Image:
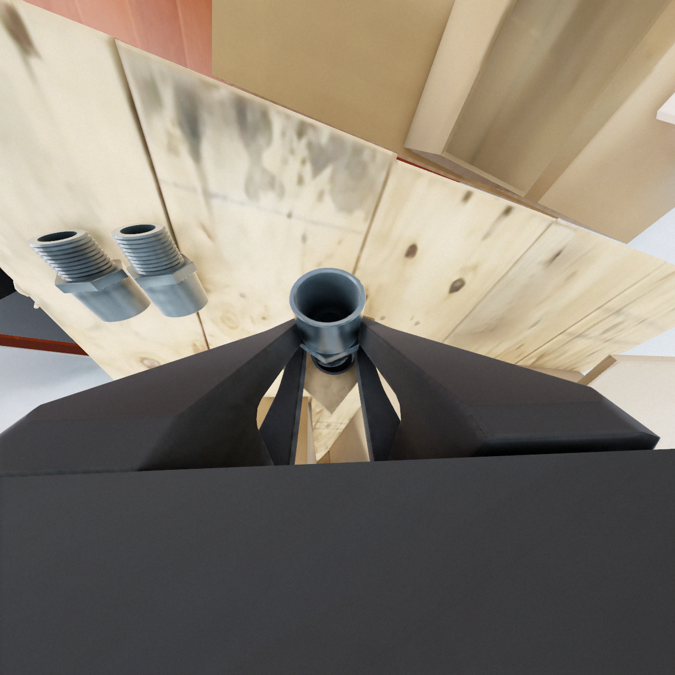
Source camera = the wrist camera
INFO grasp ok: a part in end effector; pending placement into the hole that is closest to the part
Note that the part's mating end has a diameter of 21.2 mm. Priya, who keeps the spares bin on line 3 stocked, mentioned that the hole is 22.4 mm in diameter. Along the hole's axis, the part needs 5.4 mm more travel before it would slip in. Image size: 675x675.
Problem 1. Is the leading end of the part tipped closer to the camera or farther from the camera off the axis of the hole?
closer

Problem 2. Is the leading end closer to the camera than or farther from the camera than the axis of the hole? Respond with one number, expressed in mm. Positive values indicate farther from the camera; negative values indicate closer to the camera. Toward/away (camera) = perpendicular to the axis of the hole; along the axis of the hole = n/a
+0.1
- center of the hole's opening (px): (334, 351)
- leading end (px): (330, 348)
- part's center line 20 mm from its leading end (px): (329, 328)
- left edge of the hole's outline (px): (313, 351)
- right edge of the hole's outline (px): (354, 351)
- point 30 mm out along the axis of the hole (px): (334, 332)
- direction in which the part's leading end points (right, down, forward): [-0.01, 0.48, 0.88]
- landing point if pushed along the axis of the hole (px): (330, 351)
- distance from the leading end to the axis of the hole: 1.8 mm
